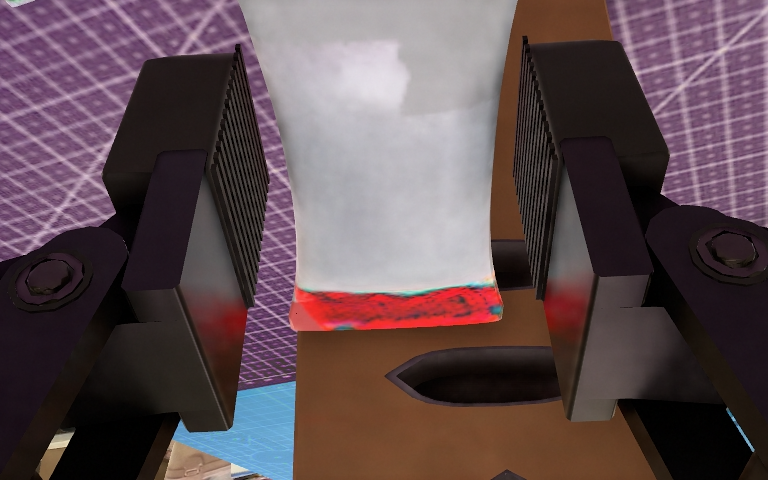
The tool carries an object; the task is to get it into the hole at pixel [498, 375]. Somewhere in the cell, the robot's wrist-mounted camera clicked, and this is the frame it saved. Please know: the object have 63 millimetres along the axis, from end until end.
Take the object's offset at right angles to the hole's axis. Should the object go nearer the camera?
No

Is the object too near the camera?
Yes

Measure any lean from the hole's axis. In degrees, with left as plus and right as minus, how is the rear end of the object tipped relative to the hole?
+2.8°

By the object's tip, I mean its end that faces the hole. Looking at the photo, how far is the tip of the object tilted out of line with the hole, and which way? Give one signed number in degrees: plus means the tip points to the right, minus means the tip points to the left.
2.8°

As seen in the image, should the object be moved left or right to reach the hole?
Right

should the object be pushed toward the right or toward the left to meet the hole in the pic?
toward the right

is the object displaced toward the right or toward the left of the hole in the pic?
toward the left

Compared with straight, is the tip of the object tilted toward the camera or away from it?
The tip is tilted 10.1° toward the camera.
